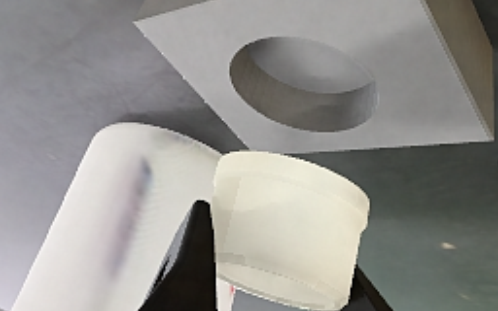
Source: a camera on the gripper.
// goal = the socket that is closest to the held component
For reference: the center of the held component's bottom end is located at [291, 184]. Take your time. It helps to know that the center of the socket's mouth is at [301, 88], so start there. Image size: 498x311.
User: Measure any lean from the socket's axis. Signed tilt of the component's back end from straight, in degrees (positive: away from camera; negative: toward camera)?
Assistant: +6.5°
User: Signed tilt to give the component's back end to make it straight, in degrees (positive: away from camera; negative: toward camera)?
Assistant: -6.5°
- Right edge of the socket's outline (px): [379, 107]
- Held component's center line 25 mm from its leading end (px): [270, 283]
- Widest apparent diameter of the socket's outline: 153 px
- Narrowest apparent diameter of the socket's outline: 89 px
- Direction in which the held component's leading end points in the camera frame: [0.28, -0.81, 0.52]
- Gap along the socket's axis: 29.1 mm
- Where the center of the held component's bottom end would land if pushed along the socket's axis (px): [312, 95]
